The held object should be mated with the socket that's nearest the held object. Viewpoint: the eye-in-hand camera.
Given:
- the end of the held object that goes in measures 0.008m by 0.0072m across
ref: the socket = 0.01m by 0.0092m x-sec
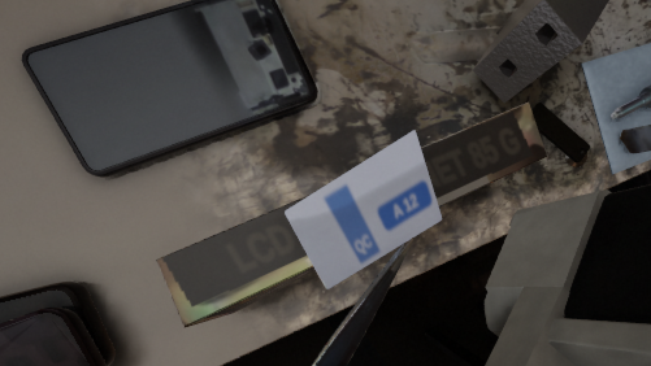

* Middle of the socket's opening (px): [546, 34]
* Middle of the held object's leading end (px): [410, 238]
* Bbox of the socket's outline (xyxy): [535, 23, 557, 45]
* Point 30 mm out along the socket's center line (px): [522, 70]
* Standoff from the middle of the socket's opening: 140.5 mm
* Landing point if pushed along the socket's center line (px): [539, 43]

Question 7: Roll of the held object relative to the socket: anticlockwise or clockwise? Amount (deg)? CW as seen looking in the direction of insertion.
Clockwise, 2°

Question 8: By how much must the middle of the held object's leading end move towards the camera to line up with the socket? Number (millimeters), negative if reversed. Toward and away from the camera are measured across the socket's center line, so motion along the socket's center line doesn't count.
+6.2

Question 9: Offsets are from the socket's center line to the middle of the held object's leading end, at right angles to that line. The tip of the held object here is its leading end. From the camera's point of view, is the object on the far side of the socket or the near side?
The far side

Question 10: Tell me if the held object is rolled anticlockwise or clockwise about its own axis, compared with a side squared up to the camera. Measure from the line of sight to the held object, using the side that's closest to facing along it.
Clockwise

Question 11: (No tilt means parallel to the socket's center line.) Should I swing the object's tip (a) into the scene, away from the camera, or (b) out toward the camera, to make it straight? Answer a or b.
a
